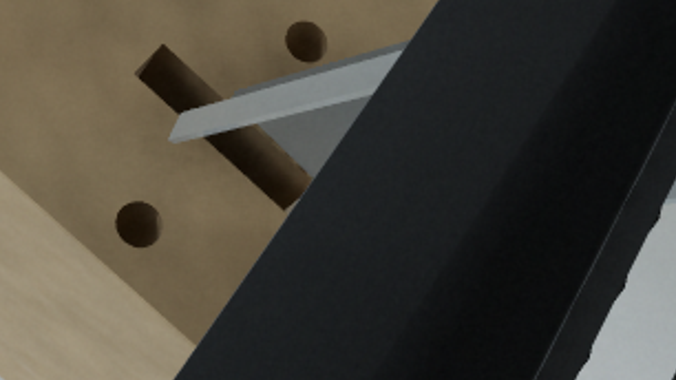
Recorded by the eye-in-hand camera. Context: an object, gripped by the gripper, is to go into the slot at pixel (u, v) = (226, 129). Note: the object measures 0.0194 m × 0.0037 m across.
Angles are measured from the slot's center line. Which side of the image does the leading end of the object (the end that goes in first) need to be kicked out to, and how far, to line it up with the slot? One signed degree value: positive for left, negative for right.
-10°
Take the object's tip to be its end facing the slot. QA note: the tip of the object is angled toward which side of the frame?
Left
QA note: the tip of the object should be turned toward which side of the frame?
Right
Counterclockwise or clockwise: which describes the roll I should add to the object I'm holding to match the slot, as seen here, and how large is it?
Clockwise, 17°.
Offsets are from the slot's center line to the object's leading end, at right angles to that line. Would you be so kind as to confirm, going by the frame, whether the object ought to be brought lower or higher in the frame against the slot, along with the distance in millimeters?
Higher, 6 mm
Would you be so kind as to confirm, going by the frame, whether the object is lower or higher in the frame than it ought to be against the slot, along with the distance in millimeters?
Lower, 6 mm
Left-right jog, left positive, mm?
2 mm
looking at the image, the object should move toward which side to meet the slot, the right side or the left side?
the left side
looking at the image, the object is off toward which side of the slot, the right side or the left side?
the right side
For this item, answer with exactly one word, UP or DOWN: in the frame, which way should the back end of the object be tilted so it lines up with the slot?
UP
